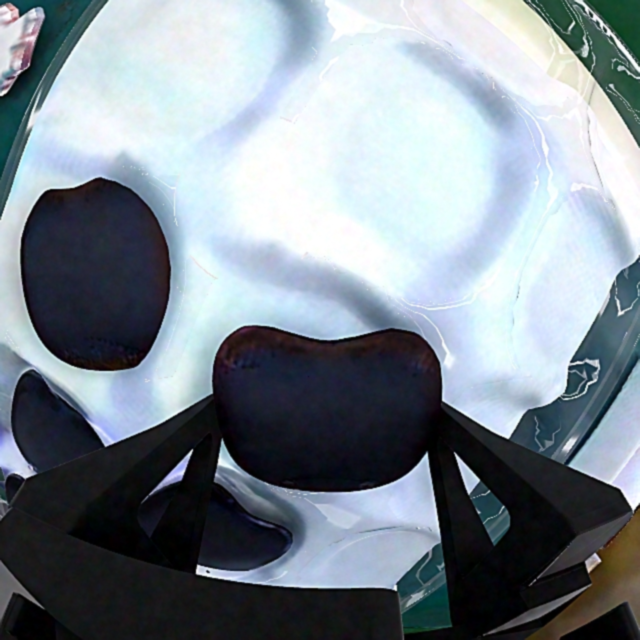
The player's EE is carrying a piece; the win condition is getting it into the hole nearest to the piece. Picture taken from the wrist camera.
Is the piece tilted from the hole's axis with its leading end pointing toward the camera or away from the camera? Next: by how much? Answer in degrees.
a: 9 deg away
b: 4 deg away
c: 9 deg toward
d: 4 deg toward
c
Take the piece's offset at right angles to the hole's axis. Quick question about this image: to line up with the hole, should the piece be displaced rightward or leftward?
It should be displaced leftward.
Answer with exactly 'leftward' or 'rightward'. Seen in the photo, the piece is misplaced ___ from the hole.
rightward
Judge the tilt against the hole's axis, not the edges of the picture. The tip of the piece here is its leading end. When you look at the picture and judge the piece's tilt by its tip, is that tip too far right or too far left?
The tip is too far right.
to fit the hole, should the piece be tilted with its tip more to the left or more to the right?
left
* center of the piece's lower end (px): (324, 419)
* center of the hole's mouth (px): (308, 403)
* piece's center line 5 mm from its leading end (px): (323, 429)
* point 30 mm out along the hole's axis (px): (313, 453)
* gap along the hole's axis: 11.6 mm
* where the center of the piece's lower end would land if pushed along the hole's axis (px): (321, 402)
